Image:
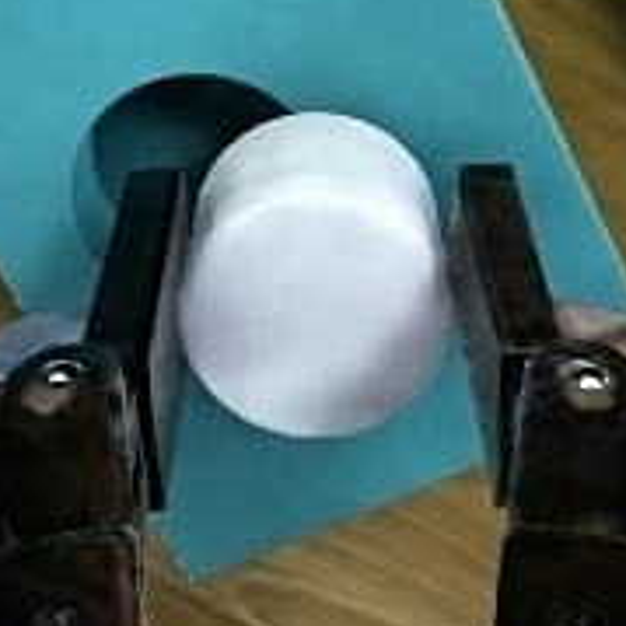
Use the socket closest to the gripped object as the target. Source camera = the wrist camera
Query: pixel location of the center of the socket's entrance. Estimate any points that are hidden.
(199, 195)

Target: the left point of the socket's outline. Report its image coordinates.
(70, 182)

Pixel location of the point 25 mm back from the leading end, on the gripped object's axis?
(315, 319)

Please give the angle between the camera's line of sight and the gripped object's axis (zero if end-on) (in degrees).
26 deg

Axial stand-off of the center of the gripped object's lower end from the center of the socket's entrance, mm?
1 mm

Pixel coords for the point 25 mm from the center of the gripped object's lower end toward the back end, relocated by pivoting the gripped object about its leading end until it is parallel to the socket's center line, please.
(316, 320)

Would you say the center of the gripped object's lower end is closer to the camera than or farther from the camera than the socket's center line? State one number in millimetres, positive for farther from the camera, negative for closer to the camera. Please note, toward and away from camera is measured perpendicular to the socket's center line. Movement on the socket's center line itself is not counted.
2

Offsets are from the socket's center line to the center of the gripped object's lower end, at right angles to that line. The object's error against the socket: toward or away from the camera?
Away

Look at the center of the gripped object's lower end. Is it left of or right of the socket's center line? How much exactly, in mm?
right, 17 mm

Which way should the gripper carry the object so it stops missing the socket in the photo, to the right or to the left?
It should carry it to the left.
